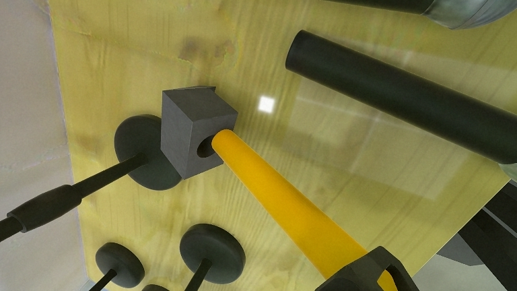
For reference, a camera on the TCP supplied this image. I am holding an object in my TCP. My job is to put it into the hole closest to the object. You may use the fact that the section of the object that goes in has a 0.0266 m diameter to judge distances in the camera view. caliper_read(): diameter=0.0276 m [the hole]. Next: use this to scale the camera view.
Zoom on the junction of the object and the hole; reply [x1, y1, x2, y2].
[170, 90, 300, 220]
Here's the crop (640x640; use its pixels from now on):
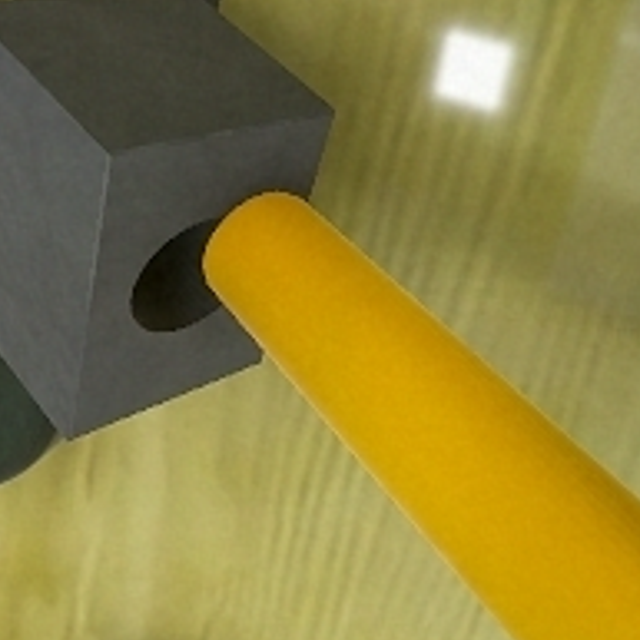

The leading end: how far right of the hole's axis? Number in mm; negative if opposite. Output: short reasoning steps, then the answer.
Leading end at [251, 238], hole at [195, 276]
Gap along the axis ≈ 0.8 mm
Pushed straight in, it lands at [249, 235]
Its miss has a component of 67.1 px right
Scale that way ≈ 5.23 px/mm
Offset = 67.1 / 5.23 = 12.8 mm
Answer: 12.8

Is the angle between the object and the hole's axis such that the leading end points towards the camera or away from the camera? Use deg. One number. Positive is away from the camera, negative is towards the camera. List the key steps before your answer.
If it were straight, the object would be seen about 56° from end-on
It's seen about 55° from end-on
Its tail end leans 56 - 55 = 1° towards the camera, so its leading end points away from the camera
Answer: 1

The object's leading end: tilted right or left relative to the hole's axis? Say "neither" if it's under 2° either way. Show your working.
Leading end at [251, 238]
50 mm back along its center line: [420, 409]
If it were straight, that would be at [424, 407]
The difference has a component of 3.8 px left
At about 5.82 px/mm, that's 3.8 / 5.82 = 0.7 mm
Its tail end leans asin(0.7 / 50) = 1° that way, so its leading end points right
Answer: neither
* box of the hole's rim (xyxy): [130, 217, 254, 332]
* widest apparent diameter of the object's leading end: 121 px
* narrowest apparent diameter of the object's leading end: 70 px
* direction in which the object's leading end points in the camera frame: [-0.67, -0.61, 0.43]
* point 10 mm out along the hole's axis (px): [225, 308]
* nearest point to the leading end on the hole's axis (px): [197, 278]
